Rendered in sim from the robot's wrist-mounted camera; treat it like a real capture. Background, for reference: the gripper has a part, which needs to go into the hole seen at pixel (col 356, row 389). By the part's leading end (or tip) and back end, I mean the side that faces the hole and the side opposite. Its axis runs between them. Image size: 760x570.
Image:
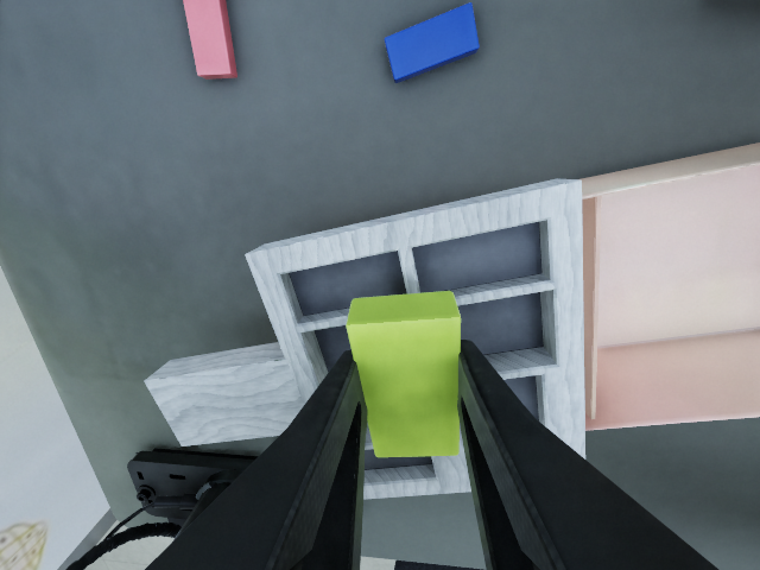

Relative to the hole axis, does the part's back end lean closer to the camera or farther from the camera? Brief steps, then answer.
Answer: Leading end at (409, 367)
10 mm back along its center line: (410, 392)
If it were straight, that would be at (409, 387)
The difference has a component of 4.6 px farther from the camera
At about 2.74 px/mm, that's 4.6 / 2.74 = 1.7 mm
Its back end leans asin(1.7 / 10) = 10° that way, so its leading end points closer to the camera
Answer: Farther
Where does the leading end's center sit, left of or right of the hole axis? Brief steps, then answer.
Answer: Leading end at (409, 367), hole at (356, 389)
Gap along the axis ≈ 19.9 mm
Pushed straight in, it lands at (409, 336)
Its miss has a component of 44.8 px right
Scale that way ≈ 2.46 px/mm
Offset = 44.8 / 2.46 = 18.2 mm
Answer: Right
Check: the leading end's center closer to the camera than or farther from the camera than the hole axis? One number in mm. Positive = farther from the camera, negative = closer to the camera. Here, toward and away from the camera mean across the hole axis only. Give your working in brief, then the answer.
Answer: Leading end at (409, 367), hole at (356, 389)
Gap along the axis ≈ 19.9 mm
Pushed straight in, it lands at (409, 336)
Its miss has a component of 60.3 px closer to the camera
Scale that way ≈ 2.07 px/mm
Offset = 60.3 / 2.07 = 29.1 mm
Answer: -29.1
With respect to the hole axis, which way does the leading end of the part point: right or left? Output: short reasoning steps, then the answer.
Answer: Leading end at (409, 367)
10 mm back along its center line: (410, 392)
If it were straight, that would be at (409, 387)
The difference has a component of 2.1 px right
At about 3.37 px/mm, that's 2.1 / 3.37 = 0.6 mm
Its back end leans asin(0.6 / 10) = 3° that way, so its leading end points left
Answer: Left
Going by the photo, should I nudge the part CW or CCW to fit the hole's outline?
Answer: Nudge it 7° CCW.
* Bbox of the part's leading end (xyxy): [351, 288, 453, 425]
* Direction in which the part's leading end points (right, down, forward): [0.05, -0.51, 0.86]
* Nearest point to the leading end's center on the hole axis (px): (347, 426)
